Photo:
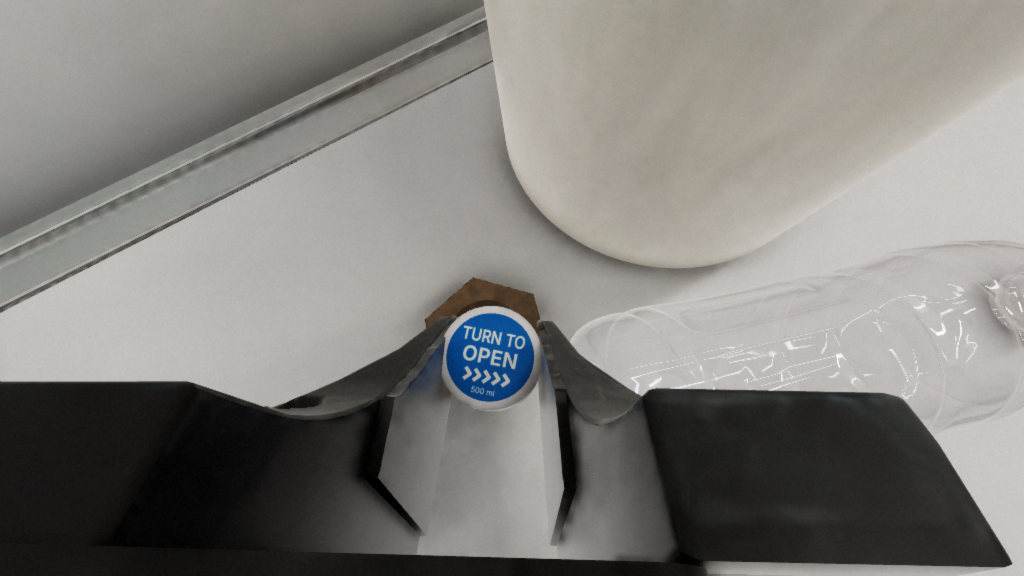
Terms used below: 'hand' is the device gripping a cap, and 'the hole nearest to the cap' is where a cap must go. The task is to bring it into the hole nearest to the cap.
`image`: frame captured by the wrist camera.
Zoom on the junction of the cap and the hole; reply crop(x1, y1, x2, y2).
crop(360, 270, 610, 520)
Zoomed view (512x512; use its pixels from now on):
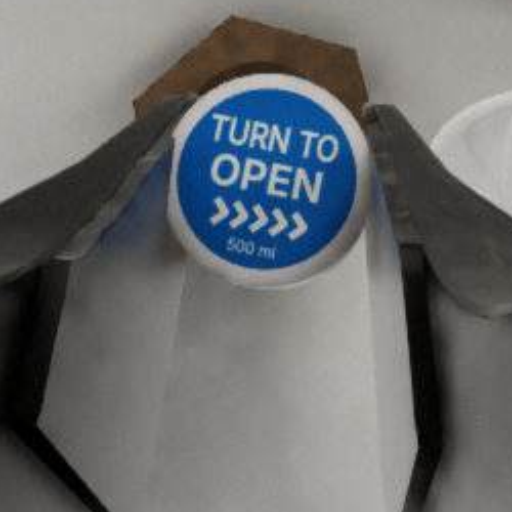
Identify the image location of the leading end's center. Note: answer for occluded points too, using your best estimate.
(275,189)
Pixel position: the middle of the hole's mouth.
(258,137)
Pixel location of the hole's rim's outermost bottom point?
(257,218)
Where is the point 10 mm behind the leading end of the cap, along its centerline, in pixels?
(270,182)
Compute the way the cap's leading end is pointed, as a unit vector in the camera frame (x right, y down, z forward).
[0.03, 0.26, 0.96]
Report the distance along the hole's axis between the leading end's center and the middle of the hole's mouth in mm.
Can't tell exactly from nearly end-on: about 21 to 40 mm. A look from the side would settle it.
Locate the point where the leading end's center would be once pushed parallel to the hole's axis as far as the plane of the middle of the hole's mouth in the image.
(286,216)
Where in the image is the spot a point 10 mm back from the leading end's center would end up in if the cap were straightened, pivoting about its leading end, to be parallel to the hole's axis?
(270,178)
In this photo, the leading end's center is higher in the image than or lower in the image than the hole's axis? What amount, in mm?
15.5 mm lower
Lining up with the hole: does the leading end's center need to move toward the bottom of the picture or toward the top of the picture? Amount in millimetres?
15.5 mm up
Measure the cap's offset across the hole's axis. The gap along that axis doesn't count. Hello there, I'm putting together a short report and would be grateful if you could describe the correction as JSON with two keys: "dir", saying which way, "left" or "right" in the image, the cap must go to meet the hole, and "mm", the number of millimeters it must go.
{"dir": "left", "mm": 5.7}
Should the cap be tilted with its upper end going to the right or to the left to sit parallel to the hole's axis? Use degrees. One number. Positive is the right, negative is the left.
0
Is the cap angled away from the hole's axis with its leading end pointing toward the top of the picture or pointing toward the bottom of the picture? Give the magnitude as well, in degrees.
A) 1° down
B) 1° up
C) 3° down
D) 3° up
D
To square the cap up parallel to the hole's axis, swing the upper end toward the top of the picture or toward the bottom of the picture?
Up
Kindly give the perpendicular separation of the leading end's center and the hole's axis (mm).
16.5
